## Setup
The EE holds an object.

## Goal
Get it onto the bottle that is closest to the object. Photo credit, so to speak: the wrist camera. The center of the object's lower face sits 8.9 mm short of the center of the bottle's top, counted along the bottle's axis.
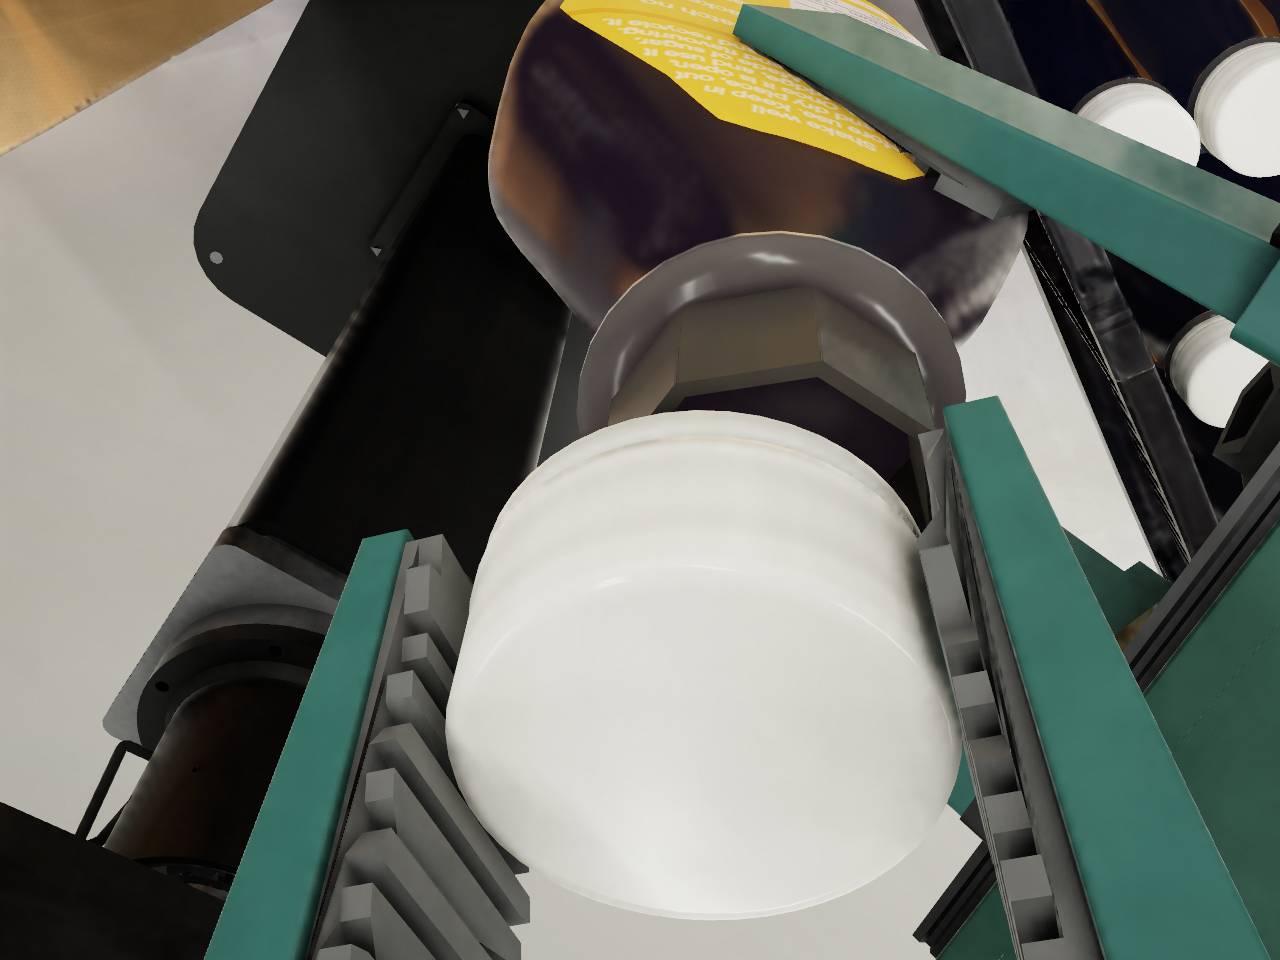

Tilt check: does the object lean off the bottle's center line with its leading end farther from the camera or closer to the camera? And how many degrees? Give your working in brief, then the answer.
Leading end at [704, 596]
10 mm back along its center line: [702, 681]
If it were straight, that would be at [703, 680]
The difference has a component of 1.4 px farther from the camera
At about 9.71 px/mm, that's 1.4 / 9.71 = 0.1 mm
Its back end leans asin(0.1 / 10) = 1° that way, so its leading end points closer to the camera
Answer: 1° closer

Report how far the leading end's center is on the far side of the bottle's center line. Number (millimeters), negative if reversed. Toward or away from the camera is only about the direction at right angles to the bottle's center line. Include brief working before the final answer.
Leading end at [704, 596], bottle at [772, 518]
Gap along the axis ≈ 8.9 mm
Pushed straight on, it lands at [704, 533]
Its miss has a component of 12.3 px farther from the camera
Scale that way ≈ 9.12 px/mm
Offset = 12.3 / 9.12 = 1.3 mm
Answer: 1.3

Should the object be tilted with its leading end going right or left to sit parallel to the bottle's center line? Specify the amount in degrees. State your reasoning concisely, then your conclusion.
Leading end at [704, 596]
10 mm back along its center line: [702, 681]
If it were straight, that would be at [703, 680]
The difference has a component of 1.9 px left
At about 13.15 px/mm, that's 1.9 / 13.15 = 0.1 mm
Its back end leans asin(0.1 / 10) = 1° that way, so its leading end points right
Answer: 1° left
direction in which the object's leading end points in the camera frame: [0.06, -0.57, 0.82]
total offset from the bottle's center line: 6.2 mm
